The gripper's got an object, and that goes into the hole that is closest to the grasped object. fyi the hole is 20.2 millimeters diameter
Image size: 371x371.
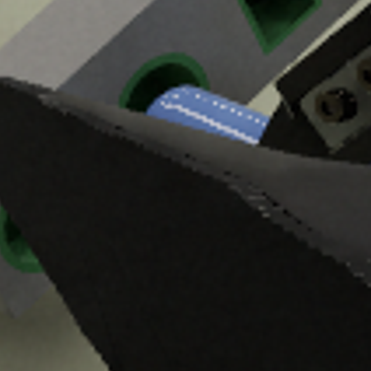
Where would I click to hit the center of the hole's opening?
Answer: (162, 109)

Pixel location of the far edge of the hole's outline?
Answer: (196, 119)

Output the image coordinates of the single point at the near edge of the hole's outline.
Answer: (128, 98)

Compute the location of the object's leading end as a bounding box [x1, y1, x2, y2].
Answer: [134, 84, 208, 164]

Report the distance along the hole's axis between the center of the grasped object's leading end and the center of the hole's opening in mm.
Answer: 7 mm

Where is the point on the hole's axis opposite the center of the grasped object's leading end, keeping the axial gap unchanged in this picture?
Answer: (189, 116)

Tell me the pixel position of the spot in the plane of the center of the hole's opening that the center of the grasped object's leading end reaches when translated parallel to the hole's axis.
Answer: (146, 116)

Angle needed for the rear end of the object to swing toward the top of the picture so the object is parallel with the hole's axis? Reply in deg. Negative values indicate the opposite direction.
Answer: 6

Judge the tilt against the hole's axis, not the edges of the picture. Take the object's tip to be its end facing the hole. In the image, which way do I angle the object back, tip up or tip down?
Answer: Tip down

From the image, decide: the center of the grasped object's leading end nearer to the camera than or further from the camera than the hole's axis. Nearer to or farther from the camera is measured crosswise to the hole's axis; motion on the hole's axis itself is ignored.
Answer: nearer

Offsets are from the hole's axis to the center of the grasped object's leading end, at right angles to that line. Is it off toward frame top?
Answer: No

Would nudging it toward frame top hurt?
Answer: No

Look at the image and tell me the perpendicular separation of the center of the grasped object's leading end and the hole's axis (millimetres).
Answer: 4
